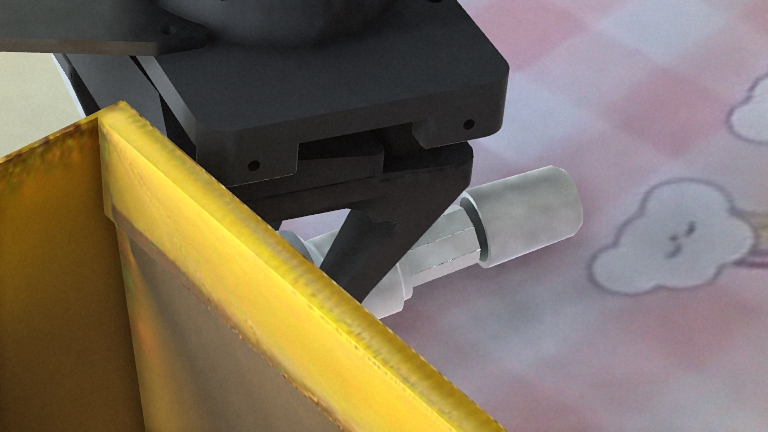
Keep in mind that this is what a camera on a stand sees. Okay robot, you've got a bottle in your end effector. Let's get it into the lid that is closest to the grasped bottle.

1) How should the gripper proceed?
Swing the bottle's rear end 2.1 degrees toward the top of the picture, pivoting on its leading end. Shift the bottle 3.5 mm to the far side. Then guide it straight in.
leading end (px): (467,233)
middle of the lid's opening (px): (473,229)
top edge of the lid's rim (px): (463,196)
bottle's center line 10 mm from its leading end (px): (426,248)
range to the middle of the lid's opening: 68.9 cm
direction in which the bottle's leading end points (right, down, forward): [0.91, -0.33, 0.26]
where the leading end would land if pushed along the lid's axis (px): (478,229)
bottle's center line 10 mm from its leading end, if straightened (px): (426,246)
